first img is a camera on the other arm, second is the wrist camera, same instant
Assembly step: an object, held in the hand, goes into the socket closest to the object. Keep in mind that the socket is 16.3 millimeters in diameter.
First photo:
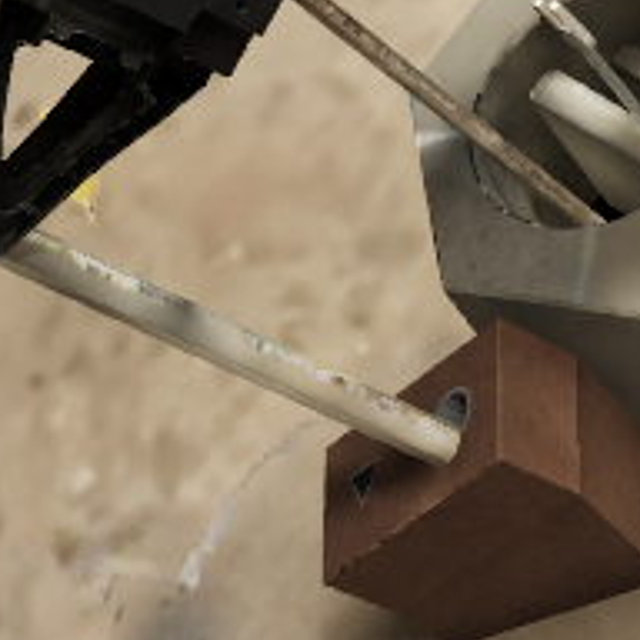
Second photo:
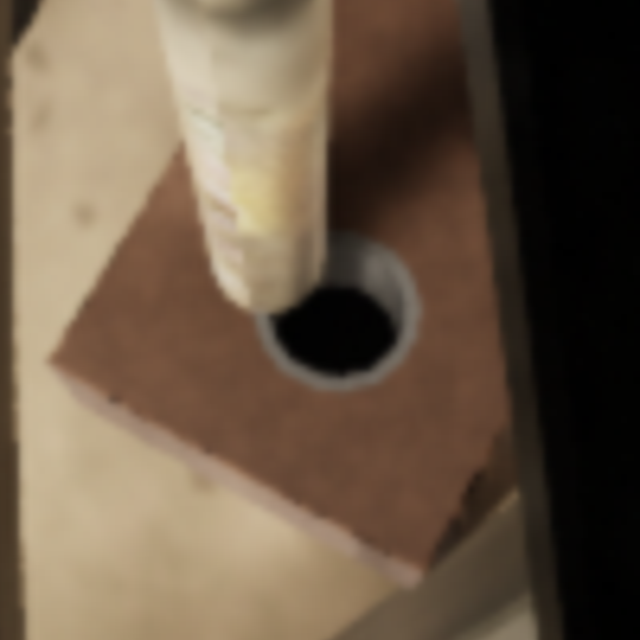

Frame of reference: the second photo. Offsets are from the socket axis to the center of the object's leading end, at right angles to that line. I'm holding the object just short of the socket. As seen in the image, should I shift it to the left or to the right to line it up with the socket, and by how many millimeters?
To the right, 8.4 mm

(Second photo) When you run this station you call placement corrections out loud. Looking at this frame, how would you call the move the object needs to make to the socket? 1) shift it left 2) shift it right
2

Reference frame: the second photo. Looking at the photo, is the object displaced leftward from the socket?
Yes

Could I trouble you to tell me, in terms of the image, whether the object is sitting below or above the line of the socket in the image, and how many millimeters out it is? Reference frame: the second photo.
Above, 6.2 mm
